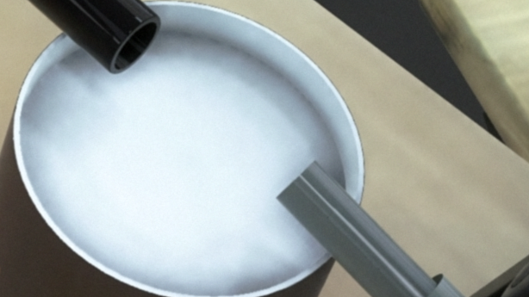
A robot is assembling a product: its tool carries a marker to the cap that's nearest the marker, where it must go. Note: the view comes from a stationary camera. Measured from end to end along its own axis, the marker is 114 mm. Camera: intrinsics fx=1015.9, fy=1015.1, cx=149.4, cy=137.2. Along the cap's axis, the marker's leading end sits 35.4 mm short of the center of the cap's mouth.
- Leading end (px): (295, 179)
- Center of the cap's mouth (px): (135, 46)
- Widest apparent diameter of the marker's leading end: 55 px
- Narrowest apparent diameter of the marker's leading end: 0 px
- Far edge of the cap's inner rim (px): (143, 52)
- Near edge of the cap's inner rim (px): (128, 39)
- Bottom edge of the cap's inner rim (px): (115, 69)
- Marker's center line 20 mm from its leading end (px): (383, 269)
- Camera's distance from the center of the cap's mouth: 17.4 cm
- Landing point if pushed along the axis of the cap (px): (138, 43)
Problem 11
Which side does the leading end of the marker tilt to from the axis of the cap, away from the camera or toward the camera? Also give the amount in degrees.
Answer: Toward, 7 degrees
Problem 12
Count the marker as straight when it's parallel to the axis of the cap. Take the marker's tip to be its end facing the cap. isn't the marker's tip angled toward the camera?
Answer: yes
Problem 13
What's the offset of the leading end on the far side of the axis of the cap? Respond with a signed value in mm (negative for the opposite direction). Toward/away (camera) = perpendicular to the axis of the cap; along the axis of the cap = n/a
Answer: 0.2
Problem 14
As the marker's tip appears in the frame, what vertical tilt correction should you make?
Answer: Tip tilted down
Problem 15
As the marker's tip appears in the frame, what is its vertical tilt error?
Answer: Tip tilted up
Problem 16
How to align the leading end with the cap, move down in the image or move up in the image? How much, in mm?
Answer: Down, 0.7 mm
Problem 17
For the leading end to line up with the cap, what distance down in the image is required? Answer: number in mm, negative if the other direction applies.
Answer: 0.7
